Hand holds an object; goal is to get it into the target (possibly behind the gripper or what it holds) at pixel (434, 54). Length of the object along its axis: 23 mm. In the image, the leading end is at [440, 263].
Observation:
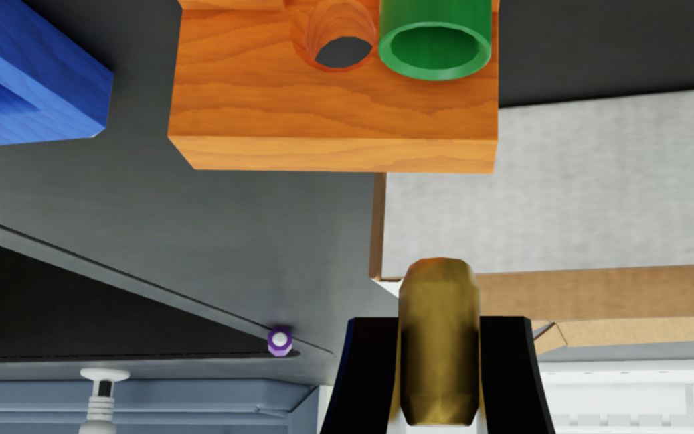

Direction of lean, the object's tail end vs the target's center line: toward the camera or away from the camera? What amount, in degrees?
Away, 1 degree
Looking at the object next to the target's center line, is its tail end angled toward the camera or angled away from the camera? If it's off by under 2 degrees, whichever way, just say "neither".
neither
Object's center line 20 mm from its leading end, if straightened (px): [437, 403]
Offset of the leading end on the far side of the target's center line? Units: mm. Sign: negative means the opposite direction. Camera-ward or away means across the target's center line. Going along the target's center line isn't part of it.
-2.1
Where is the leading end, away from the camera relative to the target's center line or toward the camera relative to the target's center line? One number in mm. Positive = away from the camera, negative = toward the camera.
-2.1
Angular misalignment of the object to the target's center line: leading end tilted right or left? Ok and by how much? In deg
Left, 1 degree
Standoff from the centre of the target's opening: 34.8 mm
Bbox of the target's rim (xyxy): [386, 28, 482, 77]
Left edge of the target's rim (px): [385, 53]
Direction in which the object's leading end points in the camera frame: [0.01, -0.97, 0.25]
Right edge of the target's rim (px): [483, 55]
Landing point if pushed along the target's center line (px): [445, 48]
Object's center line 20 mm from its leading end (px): [439, 404]
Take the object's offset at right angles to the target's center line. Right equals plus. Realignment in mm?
-1.7 mm
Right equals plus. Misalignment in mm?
1.7 mm
